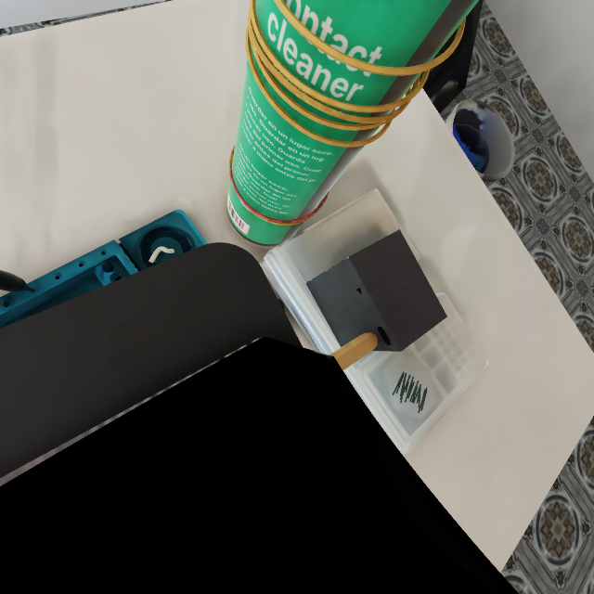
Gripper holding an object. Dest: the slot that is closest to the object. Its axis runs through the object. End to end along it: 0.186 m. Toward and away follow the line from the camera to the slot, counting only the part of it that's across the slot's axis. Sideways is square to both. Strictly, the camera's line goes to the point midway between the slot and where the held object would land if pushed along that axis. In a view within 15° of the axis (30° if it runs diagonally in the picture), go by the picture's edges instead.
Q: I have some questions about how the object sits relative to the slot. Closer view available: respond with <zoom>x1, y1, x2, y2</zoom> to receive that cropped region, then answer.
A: <zoom>320, 280, 420, 380</zoom>
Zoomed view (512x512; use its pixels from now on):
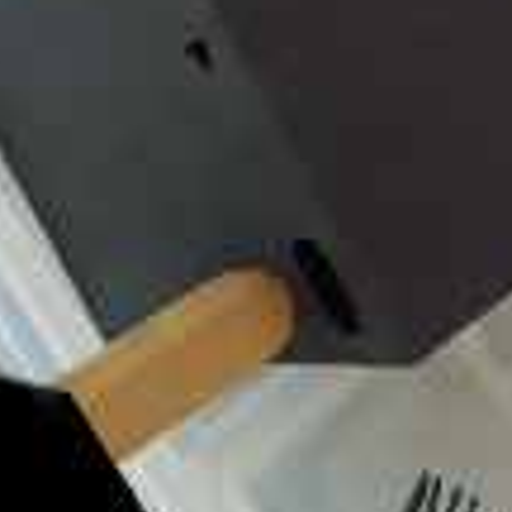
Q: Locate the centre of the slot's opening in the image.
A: (327,287)
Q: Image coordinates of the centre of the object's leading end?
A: (282,292)
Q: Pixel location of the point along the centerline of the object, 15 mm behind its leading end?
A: (174,363)
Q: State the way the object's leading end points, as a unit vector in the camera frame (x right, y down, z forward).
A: [0.83, -0.43, 0.35]
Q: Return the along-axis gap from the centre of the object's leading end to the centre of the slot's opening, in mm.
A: 3
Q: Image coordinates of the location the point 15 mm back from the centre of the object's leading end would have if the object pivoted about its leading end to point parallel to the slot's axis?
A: (176,366)
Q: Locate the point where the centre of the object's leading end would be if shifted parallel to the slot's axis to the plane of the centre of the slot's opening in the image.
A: (303,277)
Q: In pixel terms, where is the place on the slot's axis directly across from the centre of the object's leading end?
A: (305,302)
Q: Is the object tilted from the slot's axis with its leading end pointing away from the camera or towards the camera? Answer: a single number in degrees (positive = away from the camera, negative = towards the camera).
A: 1
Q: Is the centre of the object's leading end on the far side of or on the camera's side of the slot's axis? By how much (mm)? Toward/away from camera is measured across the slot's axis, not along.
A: 3 mm to the far side
